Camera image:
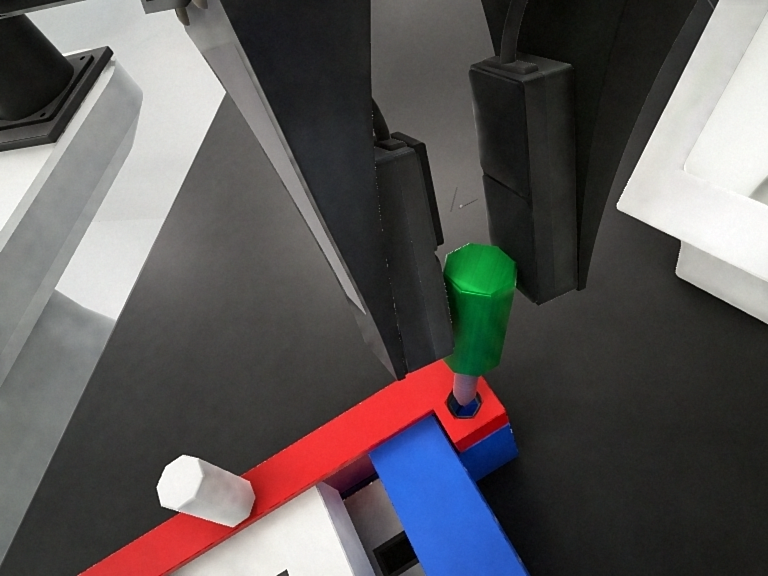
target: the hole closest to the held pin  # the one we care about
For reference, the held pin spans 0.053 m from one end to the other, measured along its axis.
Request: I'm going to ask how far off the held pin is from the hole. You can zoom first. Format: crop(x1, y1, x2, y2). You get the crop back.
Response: crop(400, 340, 500, 440)
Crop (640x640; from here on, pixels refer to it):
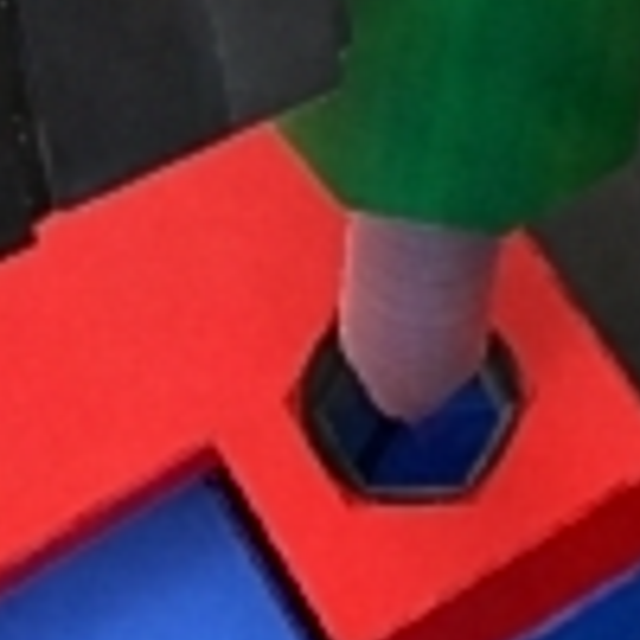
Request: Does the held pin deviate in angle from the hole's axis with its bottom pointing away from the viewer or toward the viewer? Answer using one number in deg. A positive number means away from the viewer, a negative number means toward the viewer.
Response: -3
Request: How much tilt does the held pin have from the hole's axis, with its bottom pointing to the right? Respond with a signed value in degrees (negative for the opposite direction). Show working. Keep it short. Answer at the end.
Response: Bottom at (406, 391)
20 mm back along its center line: (438, 132)
If it were straight, that would be at (317, 204)
The difference has a component of 141.8 px to the right
At about 26.81 px/mm, that's 141.8 / 26.81 = 5.3 mm
Its top leans asin(5.3 / 20) = 15° that way, so its bottom points to the left
So: -15
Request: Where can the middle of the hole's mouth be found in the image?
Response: (408, 397)
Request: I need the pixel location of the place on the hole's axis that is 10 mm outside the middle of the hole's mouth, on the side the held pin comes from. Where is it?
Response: (367, 310)
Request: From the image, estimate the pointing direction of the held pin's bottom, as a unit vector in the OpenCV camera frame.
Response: [0.05, 0.65, 0.76]
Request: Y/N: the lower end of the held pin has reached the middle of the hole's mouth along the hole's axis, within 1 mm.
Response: yes
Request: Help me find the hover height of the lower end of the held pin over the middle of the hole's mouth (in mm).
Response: 0.3 mm
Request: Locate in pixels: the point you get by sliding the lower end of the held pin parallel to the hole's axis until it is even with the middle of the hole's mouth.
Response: (407, 394)
